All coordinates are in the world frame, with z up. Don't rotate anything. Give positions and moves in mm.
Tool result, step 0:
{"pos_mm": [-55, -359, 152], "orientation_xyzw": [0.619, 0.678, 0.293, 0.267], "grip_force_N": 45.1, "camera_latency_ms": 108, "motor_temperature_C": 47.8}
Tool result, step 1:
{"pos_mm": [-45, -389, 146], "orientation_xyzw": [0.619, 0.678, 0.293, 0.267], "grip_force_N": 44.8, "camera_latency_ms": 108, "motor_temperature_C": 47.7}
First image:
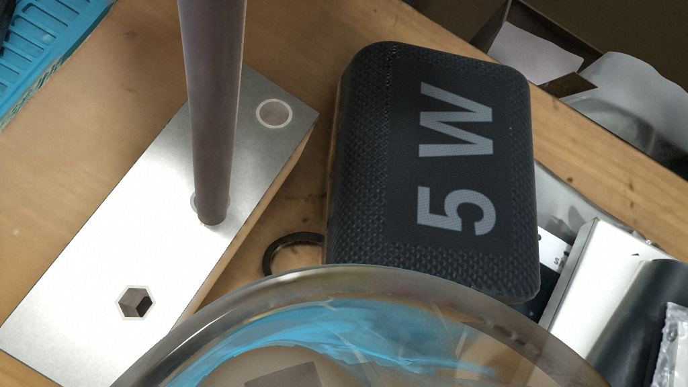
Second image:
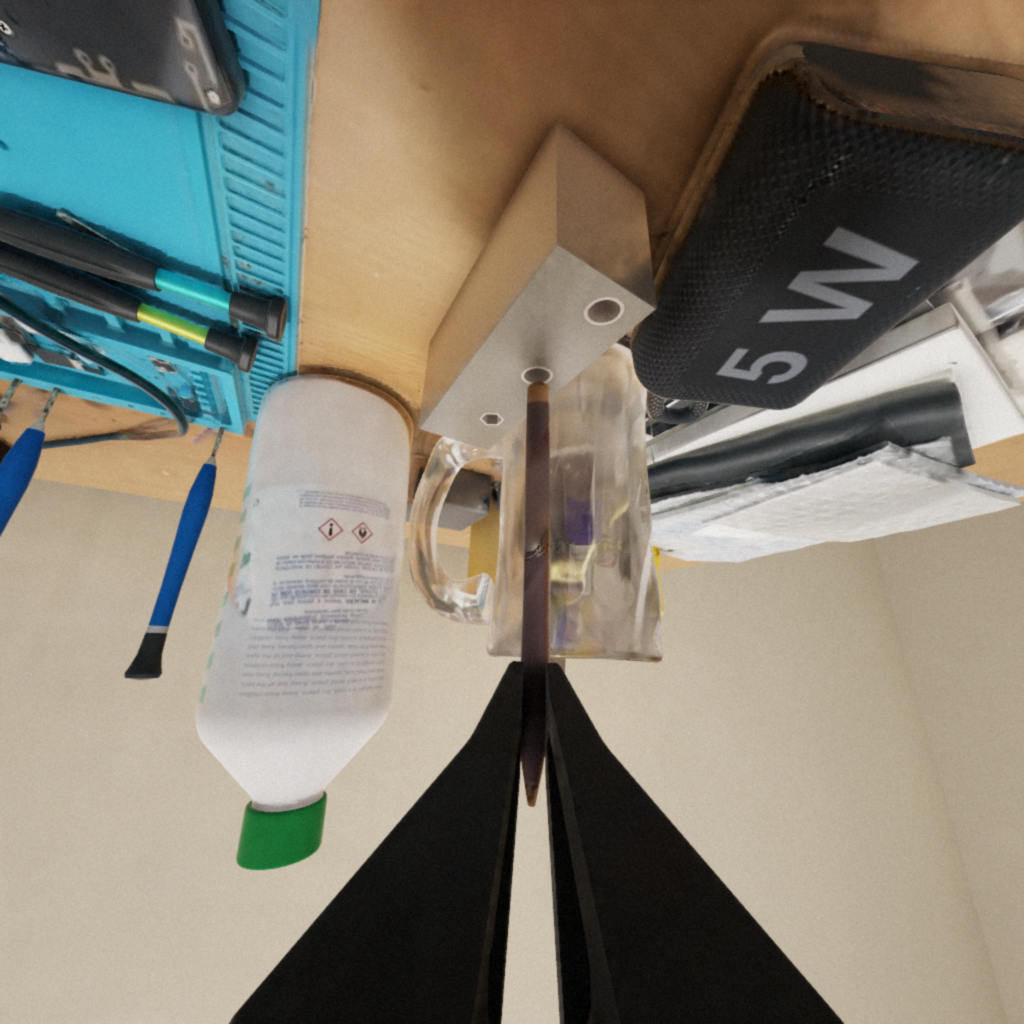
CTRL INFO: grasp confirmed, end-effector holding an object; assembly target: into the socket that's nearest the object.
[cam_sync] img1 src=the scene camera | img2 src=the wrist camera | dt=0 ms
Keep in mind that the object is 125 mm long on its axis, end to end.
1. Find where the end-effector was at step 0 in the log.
[-55, -359, 152]

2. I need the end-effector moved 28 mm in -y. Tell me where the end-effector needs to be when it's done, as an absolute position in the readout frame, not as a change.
[-45, -417, 146]
